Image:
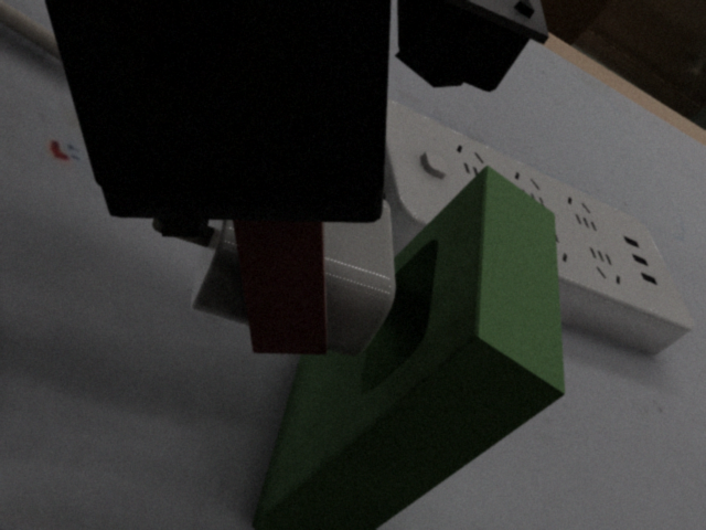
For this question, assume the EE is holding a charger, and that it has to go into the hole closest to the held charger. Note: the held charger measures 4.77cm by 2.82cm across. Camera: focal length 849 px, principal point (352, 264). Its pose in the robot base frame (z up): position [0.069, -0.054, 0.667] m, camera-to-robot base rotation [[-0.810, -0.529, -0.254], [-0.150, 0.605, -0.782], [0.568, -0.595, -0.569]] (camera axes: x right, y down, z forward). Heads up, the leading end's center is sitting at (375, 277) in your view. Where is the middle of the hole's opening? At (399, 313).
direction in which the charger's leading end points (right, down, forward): [0.92, 0.30, 0.27]
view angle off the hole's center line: 71°
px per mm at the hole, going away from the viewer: 1.1
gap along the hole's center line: 13 mm
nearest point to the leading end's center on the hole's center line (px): (363, 289)
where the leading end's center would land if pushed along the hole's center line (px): (412, 301)

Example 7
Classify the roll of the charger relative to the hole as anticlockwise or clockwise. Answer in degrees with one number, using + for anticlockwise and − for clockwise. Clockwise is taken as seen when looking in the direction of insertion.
+2

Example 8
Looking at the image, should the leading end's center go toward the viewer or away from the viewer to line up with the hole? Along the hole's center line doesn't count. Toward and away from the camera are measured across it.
away

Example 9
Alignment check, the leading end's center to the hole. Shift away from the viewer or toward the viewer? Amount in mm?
4 mm away

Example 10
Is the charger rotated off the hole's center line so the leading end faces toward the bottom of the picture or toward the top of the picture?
up

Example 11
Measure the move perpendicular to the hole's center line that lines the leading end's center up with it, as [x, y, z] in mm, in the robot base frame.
[0.0, -0.2, -6.3]

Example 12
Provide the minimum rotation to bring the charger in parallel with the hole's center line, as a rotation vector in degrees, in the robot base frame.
[0, -11, -10]

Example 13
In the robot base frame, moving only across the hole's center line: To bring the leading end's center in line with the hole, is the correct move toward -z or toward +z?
-z

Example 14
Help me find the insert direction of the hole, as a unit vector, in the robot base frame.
[-1.00, 0.00, 0.00]

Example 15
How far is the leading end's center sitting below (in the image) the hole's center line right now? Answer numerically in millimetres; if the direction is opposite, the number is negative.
-5

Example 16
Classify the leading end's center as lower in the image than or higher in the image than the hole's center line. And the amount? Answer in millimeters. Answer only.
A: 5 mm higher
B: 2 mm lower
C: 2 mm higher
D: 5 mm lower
A
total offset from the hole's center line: 6 mm
